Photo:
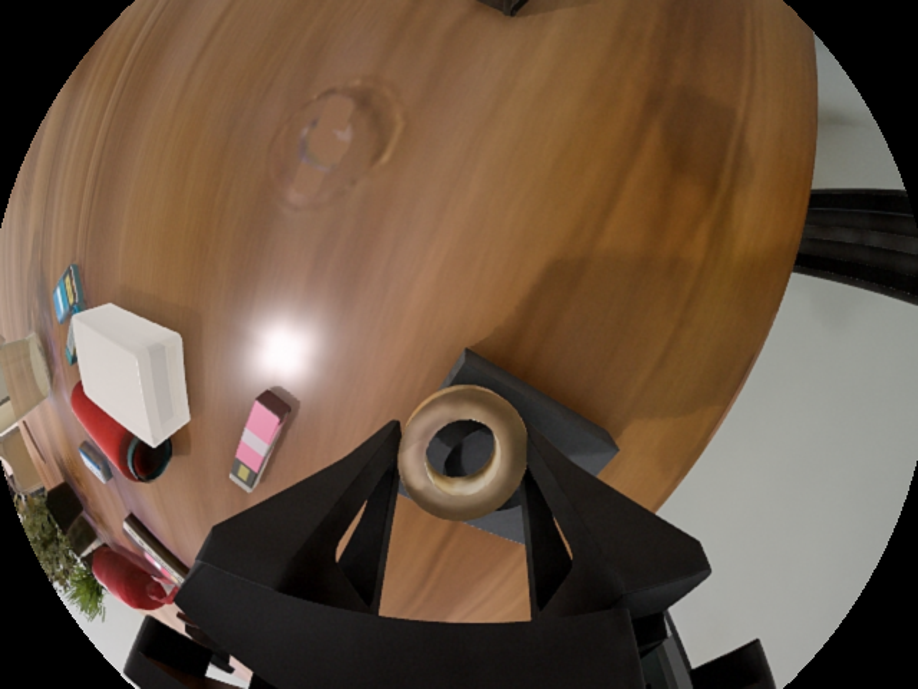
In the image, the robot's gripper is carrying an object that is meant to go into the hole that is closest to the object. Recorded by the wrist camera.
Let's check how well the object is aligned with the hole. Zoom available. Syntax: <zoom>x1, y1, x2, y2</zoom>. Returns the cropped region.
<zoom>270, 260, 660, 650</zoom>
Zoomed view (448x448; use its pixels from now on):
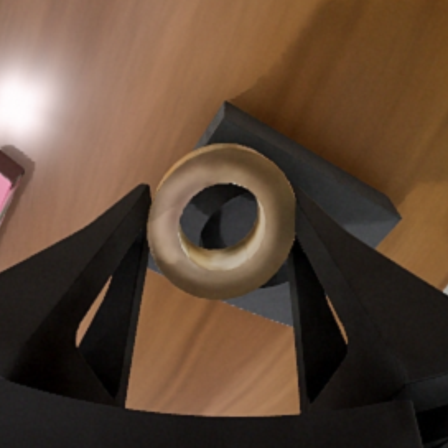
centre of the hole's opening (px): (262, 243)
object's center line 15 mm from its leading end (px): (216, 224)
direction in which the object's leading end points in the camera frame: [0.03, 0.07, 1.00]
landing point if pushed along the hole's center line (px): (218, 194)
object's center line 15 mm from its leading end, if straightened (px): (215, 241)
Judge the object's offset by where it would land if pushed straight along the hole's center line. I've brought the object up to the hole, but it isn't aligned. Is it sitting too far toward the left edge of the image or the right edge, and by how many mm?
The left edge, 15.3 mm
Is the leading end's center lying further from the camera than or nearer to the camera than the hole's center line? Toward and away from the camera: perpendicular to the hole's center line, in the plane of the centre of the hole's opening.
nearer
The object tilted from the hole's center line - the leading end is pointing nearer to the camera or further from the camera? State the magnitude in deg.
further, 21.2°
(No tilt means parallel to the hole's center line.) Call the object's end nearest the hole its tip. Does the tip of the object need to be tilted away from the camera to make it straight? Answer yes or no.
no
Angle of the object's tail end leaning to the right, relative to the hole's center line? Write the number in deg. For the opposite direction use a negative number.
1.6
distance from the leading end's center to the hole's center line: 2.81 cm
